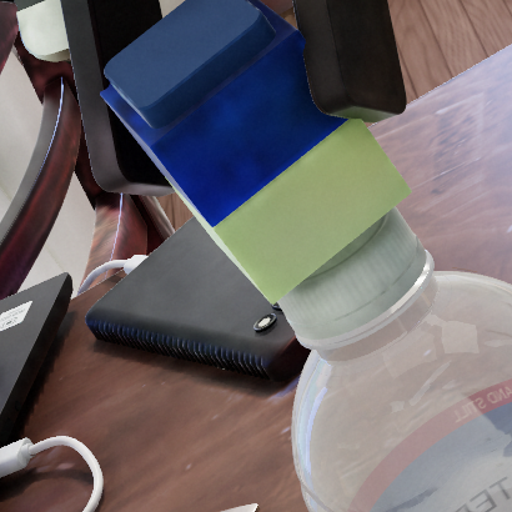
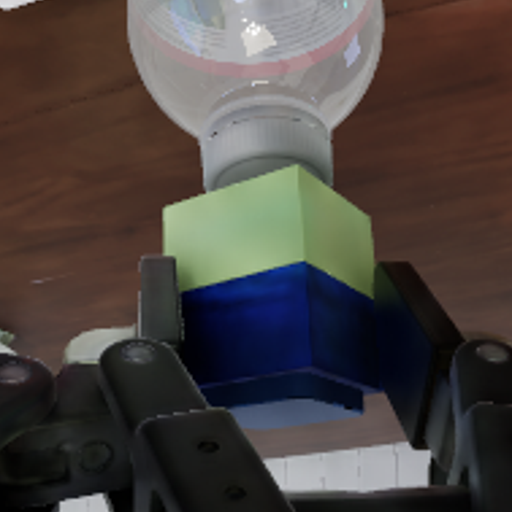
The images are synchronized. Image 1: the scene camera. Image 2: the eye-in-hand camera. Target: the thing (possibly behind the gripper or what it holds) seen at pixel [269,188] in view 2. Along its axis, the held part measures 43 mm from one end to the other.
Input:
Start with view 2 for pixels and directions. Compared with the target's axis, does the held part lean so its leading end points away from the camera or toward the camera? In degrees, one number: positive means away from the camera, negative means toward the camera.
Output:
-8
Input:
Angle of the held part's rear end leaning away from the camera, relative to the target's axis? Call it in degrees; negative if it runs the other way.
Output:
8
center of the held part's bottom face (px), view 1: (311, 218)
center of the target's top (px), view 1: (328, 241)
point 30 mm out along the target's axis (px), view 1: (243, 109)
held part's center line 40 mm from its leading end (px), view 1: (190, 55)
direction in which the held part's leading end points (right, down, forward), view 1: [0.50, 0.68, 0.53]
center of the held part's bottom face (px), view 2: (269, 211)
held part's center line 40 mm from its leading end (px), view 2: (278, 400)
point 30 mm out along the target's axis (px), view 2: (276, 317)
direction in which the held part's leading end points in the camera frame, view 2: [0.01, -0.94, 0.34]
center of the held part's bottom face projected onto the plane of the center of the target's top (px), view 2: (268, 189)
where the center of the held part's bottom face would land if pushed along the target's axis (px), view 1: (327, 242)
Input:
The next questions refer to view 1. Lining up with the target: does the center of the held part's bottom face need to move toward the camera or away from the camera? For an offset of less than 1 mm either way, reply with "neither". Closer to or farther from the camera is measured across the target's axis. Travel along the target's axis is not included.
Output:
neither
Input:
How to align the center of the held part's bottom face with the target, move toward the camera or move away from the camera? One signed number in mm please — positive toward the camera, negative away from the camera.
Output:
0
